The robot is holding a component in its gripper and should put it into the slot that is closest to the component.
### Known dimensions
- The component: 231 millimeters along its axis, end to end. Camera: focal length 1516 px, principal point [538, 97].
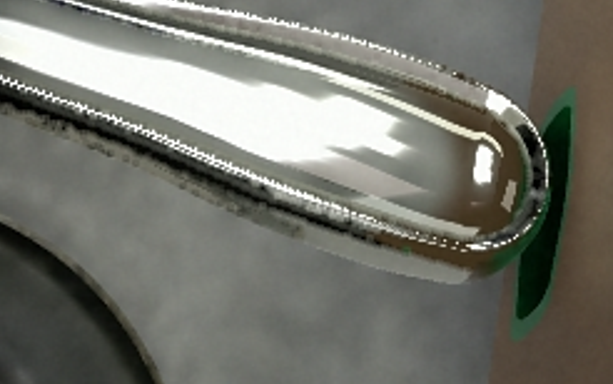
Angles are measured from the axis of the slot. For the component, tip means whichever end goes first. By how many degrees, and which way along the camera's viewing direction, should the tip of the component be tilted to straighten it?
3° toward the camera

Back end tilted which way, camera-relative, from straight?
Toward the camera.

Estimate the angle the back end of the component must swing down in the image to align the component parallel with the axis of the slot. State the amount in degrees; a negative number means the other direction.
1

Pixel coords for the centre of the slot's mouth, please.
[544, 210]

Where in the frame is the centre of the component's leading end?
[541, 206]

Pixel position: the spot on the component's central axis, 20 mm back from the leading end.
[344, 141]

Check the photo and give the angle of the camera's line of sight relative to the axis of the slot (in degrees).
73

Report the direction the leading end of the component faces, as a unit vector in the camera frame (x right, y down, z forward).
[0.89, 0.32, 0.32]

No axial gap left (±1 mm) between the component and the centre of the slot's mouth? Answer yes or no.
yes

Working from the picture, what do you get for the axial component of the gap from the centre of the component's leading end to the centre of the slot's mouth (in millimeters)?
1

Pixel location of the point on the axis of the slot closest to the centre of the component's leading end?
[538, 208]

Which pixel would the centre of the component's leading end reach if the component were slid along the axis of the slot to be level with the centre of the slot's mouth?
[546, 207]

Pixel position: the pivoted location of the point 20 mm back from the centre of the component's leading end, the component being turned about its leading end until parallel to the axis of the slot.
[341, 143]
